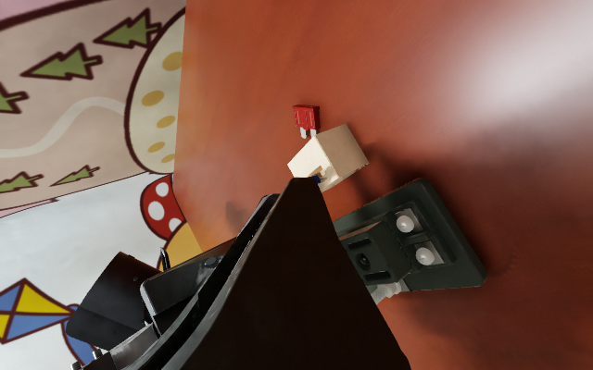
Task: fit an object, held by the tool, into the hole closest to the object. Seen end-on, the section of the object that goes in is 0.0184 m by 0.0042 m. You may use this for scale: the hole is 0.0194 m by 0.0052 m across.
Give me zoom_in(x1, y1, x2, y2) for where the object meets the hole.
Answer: zoom_in(280, 130, 380, 230)
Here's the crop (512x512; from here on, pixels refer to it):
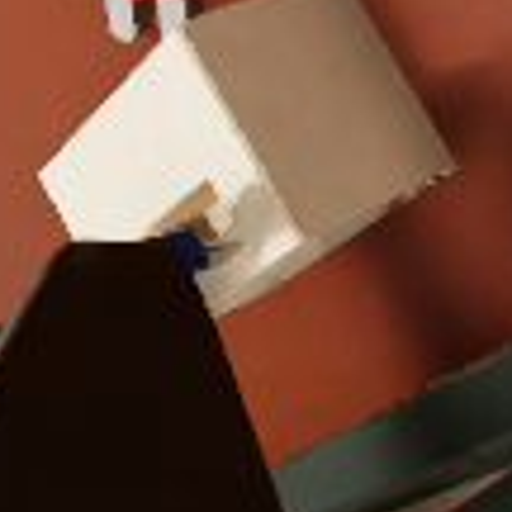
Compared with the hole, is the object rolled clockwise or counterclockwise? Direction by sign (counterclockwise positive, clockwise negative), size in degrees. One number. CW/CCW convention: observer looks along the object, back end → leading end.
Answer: 5
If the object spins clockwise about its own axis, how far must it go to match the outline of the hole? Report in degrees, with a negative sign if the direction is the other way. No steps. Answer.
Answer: 5
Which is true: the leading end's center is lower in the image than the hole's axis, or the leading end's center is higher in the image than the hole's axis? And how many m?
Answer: Lower, 0.0047 m
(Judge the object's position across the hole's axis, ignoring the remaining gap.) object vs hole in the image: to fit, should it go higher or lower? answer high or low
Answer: high
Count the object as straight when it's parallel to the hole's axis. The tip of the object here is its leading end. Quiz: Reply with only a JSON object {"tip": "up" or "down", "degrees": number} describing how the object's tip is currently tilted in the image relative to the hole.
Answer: {"tip": "down", "degrees": 8}
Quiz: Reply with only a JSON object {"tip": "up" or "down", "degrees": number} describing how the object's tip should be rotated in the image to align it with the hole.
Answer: {"tip": "up", "degrees": 8}
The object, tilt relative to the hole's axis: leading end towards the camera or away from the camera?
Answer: Away
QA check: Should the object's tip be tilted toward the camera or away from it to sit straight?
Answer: The tip should be tilted 6° toward the camera.
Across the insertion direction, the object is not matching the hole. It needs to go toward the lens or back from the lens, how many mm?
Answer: Back from the lens, 5.9 mm.
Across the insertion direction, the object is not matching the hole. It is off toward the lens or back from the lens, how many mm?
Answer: Toward the lens, 5.9 mm.
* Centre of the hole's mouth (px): [175, 237]
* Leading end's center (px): [209, 273]
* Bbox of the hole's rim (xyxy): [122, 176, 234, 291]
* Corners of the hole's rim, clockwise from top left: [122, 249], [207, 176], [234, 223], [146, 291]
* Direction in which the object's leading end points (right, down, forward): [0.78, -0.21, 0.59]
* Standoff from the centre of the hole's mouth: 0.0022 m
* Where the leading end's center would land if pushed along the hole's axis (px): [226, 265]
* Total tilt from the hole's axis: 10°
